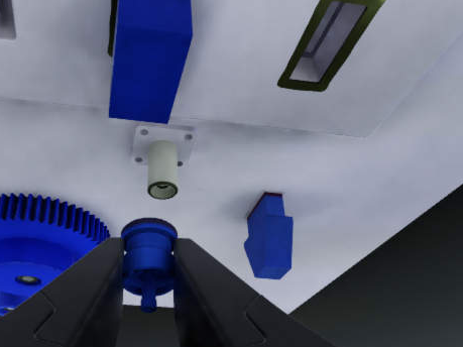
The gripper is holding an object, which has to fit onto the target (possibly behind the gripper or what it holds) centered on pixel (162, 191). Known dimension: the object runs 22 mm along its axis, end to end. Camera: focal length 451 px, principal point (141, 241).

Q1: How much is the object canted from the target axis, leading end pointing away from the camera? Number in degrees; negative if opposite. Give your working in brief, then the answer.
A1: Leading end at (149, 233)
20 mm back along its center line: (148, 301)
If it were straight, that would be at (148, 307)
The difference has a component of 5.1 px towards the camera
At about 1.45 px/mm, that's 5.1 / 1.45 = 3.5 mm
Its back end leans asin(3.5 / 20) = 10° that way, so its leading end points away from the camera
Final answer: 10
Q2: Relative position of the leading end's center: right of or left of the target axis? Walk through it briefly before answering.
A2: Leading end at (149, 233), target at (162, 191)
Gap along the axis ≈ 14.4 mm
Pushed straight on, it lands at (149, 187)
Its miss has a component of 13.3 px left
Scale that way ≈ 3.63 px/mm
Offset = 13.3 / 3.63 = 3.7 mm
Final answer: Left
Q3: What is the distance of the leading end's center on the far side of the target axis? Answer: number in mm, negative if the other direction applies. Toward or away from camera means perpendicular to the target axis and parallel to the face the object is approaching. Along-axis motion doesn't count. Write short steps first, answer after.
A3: Leading end at (149, 233), target at (162, 191)
Gap along the axis ≈ 14.4 mm
Pushed straight on, it lands at (149, 187)
Its miss has a component of 4.2 px towards the camera
Scale that way ≈ 2.05 px/mm
Offset = 4.2 / 2.05 = 2.0 mm
Final answer: -2.0
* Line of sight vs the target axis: 56 degrees
